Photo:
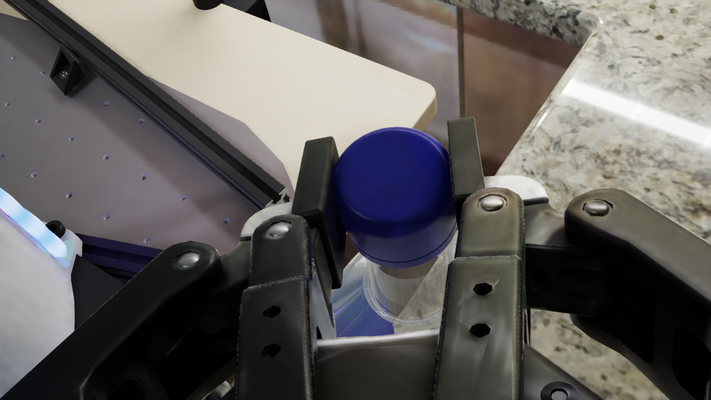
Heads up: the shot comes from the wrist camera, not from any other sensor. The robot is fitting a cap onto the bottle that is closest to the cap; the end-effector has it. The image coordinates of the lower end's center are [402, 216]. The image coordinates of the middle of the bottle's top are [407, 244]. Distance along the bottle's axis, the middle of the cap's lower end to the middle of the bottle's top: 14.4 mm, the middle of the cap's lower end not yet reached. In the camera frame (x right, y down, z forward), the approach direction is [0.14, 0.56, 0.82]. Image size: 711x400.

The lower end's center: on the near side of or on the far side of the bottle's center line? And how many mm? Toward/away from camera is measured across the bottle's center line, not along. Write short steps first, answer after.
Lower end at [402, 216], bottle at [407, 244]
Gap along the axis ≈ 14.4 mm
Pushed straight on, it lands at [406, 244]
Its miss has a component of 0.8 px to the far side
Scale that way ≈ 3.07 px/mm
Offset = 0.8 / 3.07 = 0.3 mm
=> Far side, 0.3 mm
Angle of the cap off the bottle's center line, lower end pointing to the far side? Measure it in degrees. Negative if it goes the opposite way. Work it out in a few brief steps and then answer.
If it were straight, the cap would be seen about 33° from end-on
It's seen about 28° from end-on
Its back end leans 33 - 28 = 5° to the near side, so its lower end points to the far side
=> 5
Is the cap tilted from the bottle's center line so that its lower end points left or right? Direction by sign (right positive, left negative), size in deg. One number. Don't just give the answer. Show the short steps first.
Lower end at [402, 216]
20 mm back along its center line: [391, 178]
If it were straight, that would be at [394, 171]
The difference has a component of 4.2 px left
At about 4.18 px/mm, that's 4.2 / 4.18 = 1.0 mm
Its back end leans asin(1.0 / 20) = 3° that way, so its lower end points right
=> 3
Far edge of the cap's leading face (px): [394, 168]
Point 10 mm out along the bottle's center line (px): [404, 225]
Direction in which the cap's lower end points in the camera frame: [0.18, 0.47, 0.86]
